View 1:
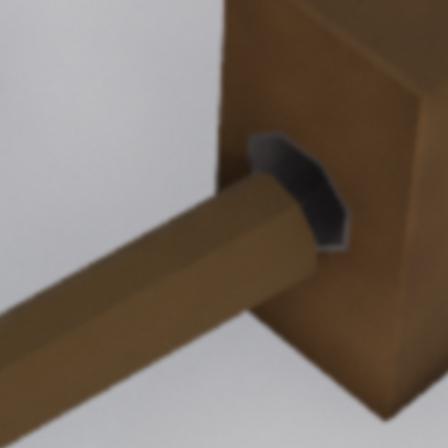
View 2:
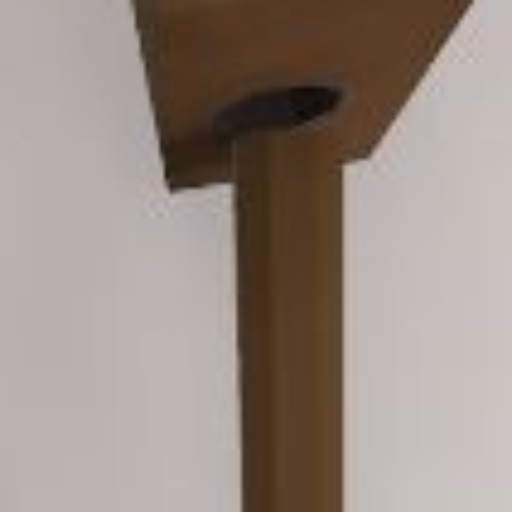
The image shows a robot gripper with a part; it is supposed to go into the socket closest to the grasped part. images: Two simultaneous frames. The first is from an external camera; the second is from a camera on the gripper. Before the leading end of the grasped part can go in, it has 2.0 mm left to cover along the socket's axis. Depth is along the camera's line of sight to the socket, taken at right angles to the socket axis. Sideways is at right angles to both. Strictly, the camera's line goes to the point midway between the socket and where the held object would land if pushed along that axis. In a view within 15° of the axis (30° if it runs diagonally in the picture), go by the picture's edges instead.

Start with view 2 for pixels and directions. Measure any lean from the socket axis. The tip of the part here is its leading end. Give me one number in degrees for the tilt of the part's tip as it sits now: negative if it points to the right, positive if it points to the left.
-9°

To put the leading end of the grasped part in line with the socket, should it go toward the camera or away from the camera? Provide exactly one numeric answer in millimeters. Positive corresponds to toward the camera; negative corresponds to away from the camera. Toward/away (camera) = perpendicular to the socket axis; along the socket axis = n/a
2

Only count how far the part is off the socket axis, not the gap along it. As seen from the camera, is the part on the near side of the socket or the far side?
far
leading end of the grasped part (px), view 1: x=283, y=222
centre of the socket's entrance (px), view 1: x=297, y=192
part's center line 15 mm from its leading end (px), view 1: x=125, y=311
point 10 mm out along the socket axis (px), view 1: x=206, y=261
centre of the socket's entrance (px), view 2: x=277, y=111
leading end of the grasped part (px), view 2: x=287, y=144
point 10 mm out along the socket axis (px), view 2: x=300, y=248
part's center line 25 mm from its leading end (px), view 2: x=291, y=466
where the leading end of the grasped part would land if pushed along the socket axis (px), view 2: x=282, y=116
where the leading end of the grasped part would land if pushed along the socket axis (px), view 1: x=301, y=209

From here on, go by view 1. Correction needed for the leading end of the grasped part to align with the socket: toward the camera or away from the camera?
toward

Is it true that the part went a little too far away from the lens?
Yes
